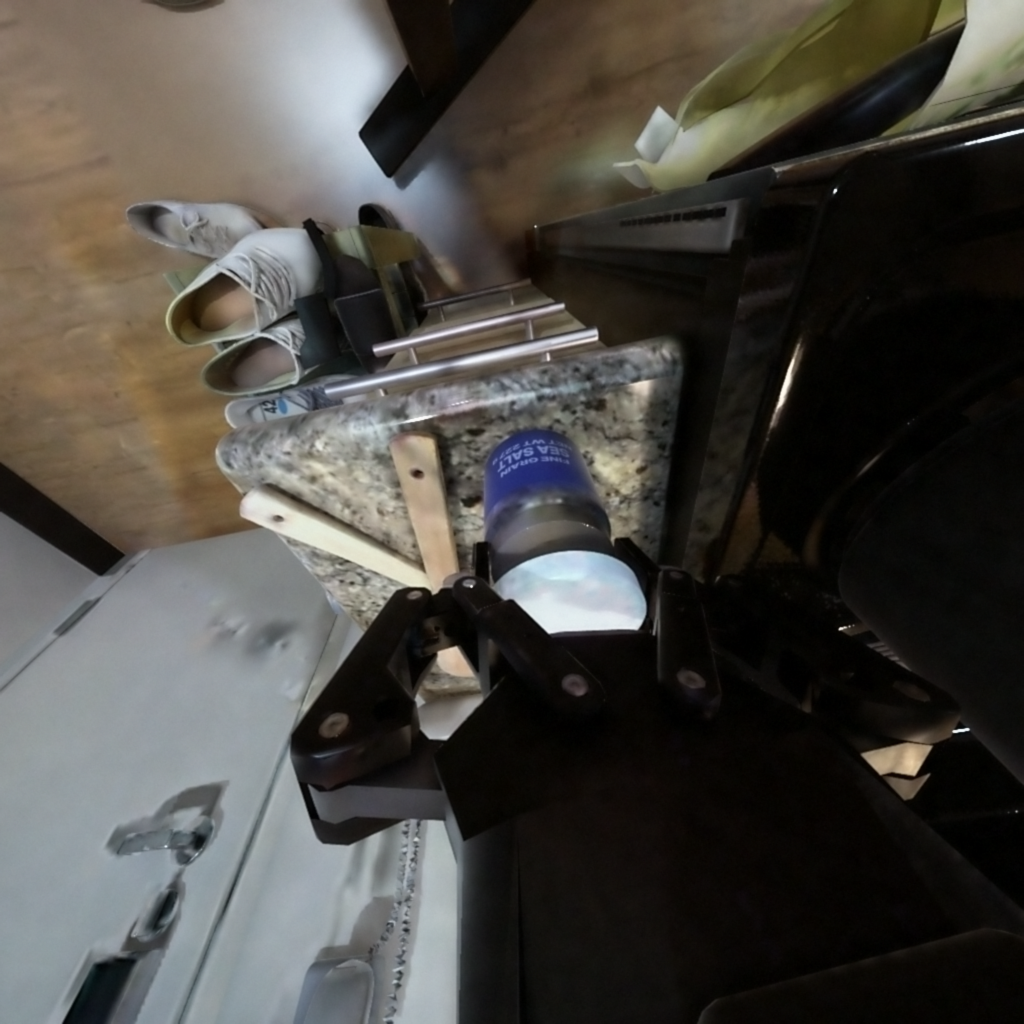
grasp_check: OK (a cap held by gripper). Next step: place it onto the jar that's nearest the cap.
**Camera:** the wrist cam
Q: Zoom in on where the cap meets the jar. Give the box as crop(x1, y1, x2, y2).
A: crop(420, 430, 680, 690)
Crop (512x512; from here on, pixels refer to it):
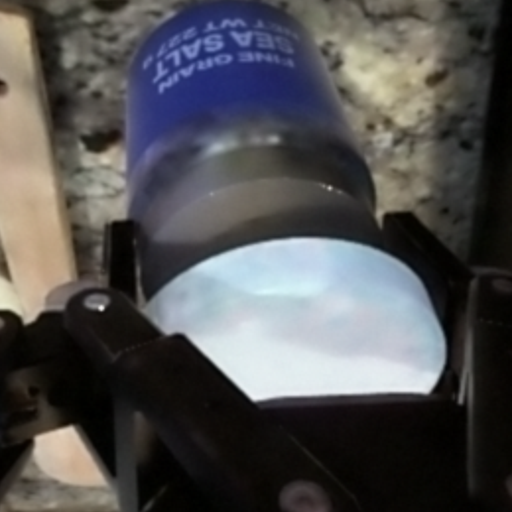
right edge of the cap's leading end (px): (429, 311)
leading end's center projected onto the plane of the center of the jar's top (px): (266, 283)
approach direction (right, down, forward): [-0.07, -0.63, 0.77]
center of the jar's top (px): (262, 273)
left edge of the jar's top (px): (142, 298)
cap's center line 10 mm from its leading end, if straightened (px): (288, 380)

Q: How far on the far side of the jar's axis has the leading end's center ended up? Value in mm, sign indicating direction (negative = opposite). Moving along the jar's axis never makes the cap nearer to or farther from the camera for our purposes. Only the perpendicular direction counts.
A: 3.8

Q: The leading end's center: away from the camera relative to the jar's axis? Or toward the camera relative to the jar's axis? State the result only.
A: away
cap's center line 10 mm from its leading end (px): (287, 380)

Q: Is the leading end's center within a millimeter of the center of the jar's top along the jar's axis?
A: no
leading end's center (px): (279, 340)
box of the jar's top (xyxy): [139, 180, 385, 347]

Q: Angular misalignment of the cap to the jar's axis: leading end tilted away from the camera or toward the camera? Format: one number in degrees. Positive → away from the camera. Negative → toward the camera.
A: -1

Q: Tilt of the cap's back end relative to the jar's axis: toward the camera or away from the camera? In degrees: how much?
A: 1° away
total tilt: 1°
